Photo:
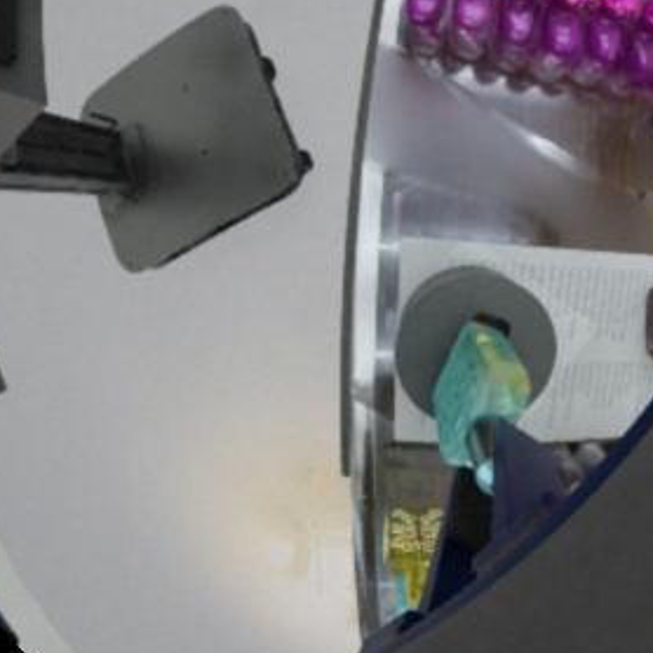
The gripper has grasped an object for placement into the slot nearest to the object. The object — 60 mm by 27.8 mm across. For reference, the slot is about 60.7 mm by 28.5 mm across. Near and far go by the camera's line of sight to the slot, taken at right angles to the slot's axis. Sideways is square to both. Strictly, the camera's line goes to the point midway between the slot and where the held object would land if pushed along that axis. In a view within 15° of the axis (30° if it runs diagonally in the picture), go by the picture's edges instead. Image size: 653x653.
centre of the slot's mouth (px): (478, 356)
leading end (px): (467, 366)

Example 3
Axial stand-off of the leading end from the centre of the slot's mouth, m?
Can't tell exactly from this far: roughly 0.017 to 0.046 m. A closer look would help.
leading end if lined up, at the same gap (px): (483, 368)
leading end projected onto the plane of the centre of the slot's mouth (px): (463, 355)

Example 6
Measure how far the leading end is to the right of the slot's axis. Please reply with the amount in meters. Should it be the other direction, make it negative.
-0.009

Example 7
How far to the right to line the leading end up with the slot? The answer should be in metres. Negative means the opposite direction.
0.009

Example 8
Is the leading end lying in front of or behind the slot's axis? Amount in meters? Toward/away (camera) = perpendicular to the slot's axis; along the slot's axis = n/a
in front, 0.005 m

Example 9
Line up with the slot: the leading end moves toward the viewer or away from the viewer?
away
